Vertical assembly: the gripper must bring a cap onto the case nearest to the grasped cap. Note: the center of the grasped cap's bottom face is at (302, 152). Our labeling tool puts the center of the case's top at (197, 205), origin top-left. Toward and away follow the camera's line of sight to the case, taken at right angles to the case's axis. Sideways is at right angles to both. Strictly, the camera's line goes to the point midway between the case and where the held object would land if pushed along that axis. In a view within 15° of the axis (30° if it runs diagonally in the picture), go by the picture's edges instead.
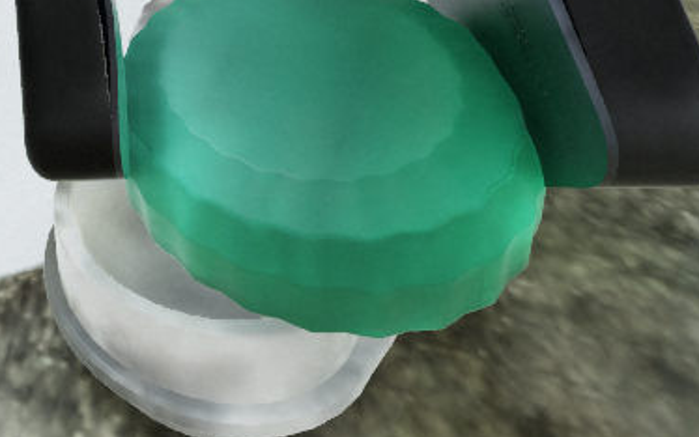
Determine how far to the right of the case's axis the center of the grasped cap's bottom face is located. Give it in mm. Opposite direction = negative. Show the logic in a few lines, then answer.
Lower end at (302, 152), case at (197, 205)
Gap along the axis ≈ 6.9 mm
Pushed straight on, it lands at (300, 215)
Its miss has a component of 104.6 px right
Scale that way ≈ 12.04 px/mm
Offset = 104.6 / 12.04 = 8.7 mm
Answer: 8.7

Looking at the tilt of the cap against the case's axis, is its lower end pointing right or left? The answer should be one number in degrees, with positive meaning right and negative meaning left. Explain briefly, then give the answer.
Lower end at (302, 152)
10 mm back along its center line: (297, 69)
If it were straight, that would be at (306, 53)
The difference has a component of 9.8 px left
At about 13.63 px/mm, that's 9.8 / 13.63 = 0.7 mm
Its top leans asin(0.7 / 10) = 4° that way, so its lower end points right
Answer: 4

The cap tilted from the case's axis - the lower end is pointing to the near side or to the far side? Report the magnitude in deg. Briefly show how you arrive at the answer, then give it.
If it were straight, the cap would be seen about 52° from end-on
It's seen about 40° from end-on
Its top leans 52 - 40 = 12° to the near side, so its lower end points to the far side
Answer: Far side, 12°
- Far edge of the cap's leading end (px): (292, 28)
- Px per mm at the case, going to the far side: 7.6
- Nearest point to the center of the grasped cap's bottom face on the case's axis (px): (196, 145)
